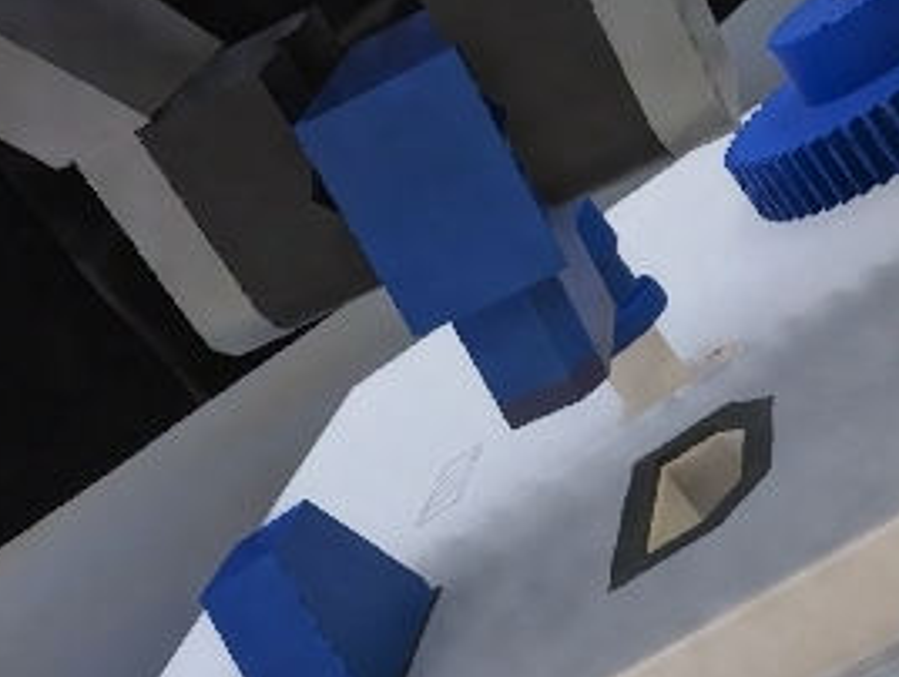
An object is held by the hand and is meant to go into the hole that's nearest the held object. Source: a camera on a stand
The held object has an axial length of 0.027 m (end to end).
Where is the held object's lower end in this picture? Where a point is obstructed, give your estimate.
(567, 360)
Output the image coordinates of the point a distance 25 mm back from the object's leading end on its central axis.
(406, 70)
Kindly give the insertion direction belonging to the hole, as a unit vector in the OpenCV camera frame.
[0.59, 0.75, 0.31]
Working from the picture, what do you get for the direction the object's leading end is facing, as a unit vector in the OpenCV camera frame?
[0.43, 0.78, 0.46]
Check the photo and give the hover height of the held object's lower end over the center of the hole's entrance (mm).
16 mm
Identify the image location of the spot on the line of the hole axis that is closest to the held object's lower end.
(580, 331)
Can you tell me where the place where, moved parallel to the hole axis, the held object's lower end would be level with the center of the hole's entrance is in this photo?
(686, 512)
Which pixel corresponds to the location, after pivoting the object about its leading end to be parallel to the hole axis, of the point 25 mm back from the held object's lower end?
(358, 96)
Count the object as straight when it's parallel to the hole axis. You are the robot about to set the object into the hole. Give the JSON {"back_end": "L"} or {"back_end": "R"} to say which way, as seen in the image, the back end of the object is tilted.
{"back_end": "R"}
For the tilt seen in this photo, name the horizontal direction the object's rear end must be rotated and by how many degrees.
Left, 9°
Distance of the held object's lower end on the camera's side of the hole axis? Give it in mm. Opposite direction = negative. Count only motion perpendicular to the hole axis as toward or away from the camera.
5
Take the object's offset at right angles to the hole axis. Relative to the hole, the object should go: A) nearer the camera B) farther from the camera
B
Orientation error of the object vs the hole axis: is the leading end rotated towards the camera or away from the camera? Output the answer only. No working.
Away
